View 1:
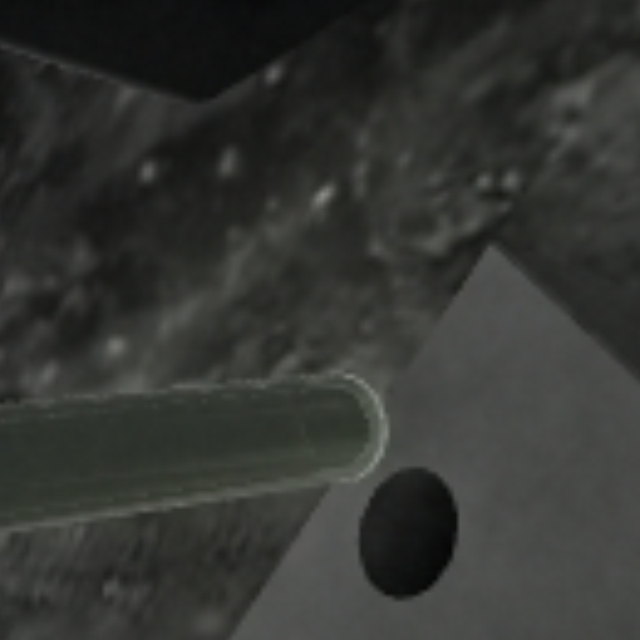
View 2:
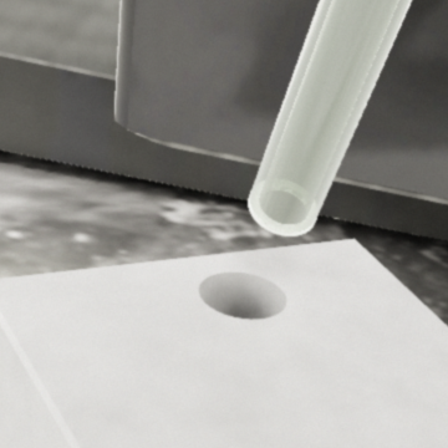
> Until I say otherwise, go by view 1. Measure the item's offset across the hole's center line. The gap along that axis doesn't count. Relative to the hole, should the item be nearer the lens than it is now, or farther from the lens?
Nearer
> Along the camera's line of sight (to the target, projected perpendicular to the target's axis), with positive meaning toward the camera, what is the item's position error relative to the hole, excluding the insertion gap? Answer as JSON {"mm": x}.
{"mm": -0.9}
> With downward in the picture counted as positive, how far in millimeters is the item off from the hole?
-7.6 mm
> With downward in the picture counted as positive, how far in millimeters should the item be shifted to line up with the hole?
+7.6 mm
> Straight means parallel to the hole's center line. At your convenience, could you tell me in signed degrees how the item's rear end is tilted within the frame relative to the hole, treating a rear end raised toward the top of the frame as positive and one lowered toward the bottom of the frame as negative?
-12°
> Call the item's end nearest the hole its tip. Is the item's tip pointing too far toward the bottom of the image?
No
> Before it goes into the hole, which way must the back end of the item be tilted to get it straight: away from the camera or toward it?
The back end must be tilted 17° away from the camera.
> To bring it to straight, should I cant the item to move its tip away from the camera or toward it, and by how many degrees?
Tip toward the camera, 17°
